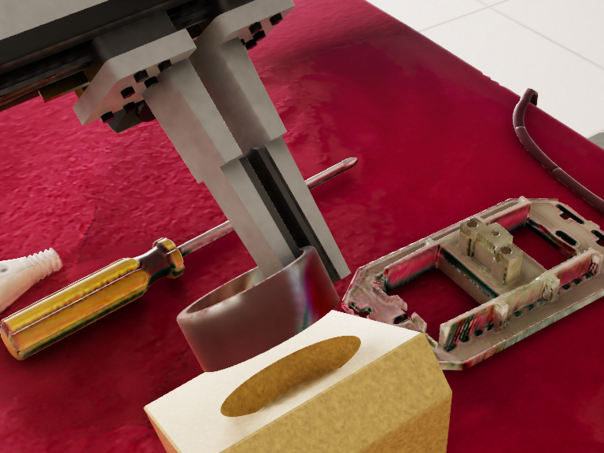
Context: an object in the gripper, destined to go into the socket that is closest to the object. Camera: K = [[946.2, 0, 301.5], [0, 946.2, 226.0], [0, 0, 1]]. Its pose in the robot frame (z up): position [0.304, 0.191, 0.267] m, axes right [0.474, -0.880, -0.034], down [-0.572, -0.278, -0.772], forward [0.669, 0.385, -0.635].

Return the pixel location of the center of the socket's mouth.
(290, 374)

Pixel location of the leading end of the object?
(271, 333)

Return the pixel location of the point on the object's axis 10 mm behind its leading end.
(255, 302)

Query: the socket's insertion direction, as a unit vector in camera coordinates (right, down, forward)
[0.43, 0.89, 0.14]

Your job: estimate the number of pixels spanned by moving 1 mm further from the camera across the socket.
0.9

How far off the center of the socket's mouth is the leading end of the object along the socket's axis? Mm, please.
14 mm

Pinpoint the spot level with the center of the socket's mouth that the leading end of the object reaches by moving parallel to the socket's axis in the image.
(292, 375)

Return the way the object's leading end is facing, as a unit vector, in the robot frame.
[-0.23, -0.61, -0.76]

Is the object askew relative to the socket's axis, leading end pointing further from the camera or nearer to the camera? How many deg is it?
Nearer, 3°

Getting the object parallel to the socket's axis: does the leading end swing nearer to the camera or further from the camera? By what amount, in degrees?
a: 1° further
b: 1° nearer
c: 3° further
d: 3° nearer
c

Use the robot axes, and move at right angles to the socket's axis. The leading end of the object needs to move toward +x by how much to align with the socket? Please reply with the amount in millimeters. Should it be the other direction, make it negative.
+1

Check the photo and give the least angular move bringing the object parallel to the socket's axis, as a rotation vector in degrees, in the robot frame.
[2, -1, 0]

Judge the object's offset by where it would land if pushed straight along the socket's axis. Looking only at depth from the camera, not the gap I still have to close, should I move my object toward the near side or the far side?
Toward the far side.

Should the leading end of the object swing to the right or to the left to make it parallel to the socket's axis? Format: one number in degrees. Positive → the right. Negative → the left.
-1
